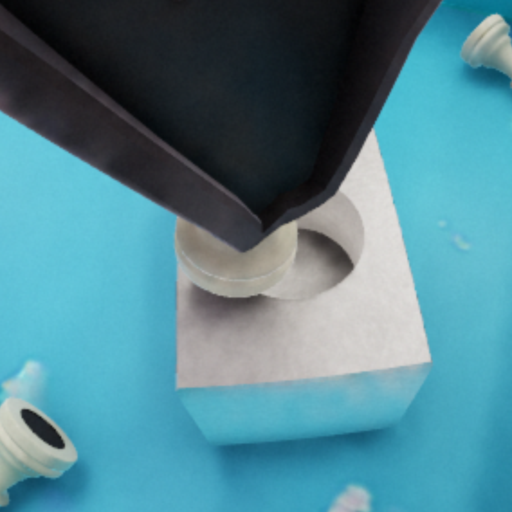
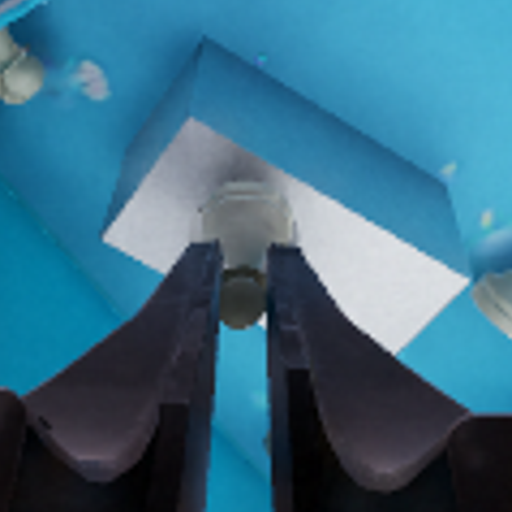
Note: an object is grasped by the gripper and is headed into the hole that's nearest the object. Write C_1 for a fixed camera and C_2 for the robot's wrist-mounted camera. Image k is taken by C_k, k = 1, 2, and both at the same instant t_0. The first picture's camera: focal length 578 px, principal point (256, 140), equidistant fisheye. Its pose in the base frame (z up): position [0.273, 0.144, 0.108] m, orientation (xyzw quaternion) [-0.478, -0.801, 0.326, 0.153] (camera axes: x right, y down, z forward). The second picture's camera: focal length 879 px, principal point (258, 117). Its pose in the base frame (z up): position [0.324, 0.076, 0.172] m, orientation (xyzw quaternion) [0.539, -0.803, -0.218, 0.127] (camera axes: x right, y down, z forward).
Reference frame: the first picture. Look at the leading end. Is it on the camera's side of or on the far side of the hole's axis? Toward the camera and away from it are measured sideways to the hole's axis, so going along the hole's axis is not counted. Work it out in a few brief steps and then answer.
The first picture: leading end at (234, 247), hole at (291, 233)
The second picture: leading end at (247, 212), hole at (243, 238)
Let g be the gap along the axis, d the offset away from the first picture's camera, and s the offset to the right in the first picture
s ≈ -8.1 mm
In the first picture it looks -1.7 mm out along the axis: 0.54 g + 0.84 d + 0.07 s = -1.7
In the second picture it looks 0.4 mm across the axis (right is positive): 0.88 d - 0.48 s = 0.4
Solving: g = 4.1 mm, d = -4.0 mm
Final answer: camera's side

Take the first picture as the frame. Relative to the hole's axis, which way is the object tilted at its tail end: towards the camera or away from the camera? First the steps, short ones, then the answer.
Leading end at (234, 247)
10 mm back along its center line: (240, 198)
If it were straight, that would be at (226, 204)
The difference has a component of 5.4 px away from the camera
At about 6.61 px/mm, that's 5.4 / 6.61 = 0.8 mm
Its tail end leans asin(0.8 / 10) = 5° that way, so its leading end points towards the camera
Final answer: away

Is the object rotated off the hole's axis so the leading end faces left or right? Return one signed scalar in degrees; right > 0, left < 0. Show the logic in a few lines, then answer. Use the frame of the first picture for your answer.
Leading end at (234, 247)
10 mm back along its center line: (240, 198)
If it were straight, that would be at (226, 204)
The difference has a component of 13.5 px right
At about 8.2 px/mm, that's 13.5 / 8.2 = 1.6 mm
Its tail end leans asin(1.6 / 10) = 9° that way, so its leading end points left
Final answer: -9

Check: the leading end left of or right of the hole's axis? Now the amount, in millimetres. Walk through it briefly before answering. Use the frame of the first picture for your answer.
Leading end at (234, 247), hole at (291, 233)
Gap along the axis ≈ 4.1 mm
Pushed straight in, it lands at (237, 262)
Its miss has a component of 56.8 px left
Scale that way ≈ 7.01 px/mm
Offset = 56.8 / 7.01 = 8.1 mm
Final answer: left, 8.1 mm

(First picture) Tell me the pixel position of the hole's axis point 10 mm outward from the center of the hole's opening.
(290, 192)

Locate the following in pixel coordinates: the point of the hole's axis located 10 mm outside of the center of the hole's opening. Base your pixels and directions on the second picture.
(240, 272)

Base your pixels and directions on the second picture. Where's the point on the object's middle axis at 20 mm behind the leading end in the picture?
(240, 301)

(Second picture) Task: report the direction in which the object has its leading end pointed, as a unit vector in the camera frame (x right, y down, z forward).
[0.05, -0.64, 0.77]

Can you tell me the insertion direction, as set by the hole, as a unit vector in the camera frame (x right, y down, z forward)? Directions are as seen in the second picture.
[0.03, -0.49, 0.87]

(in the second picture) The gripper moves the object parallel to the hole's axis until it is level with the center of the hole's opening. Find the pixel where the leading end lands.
(248, 199)
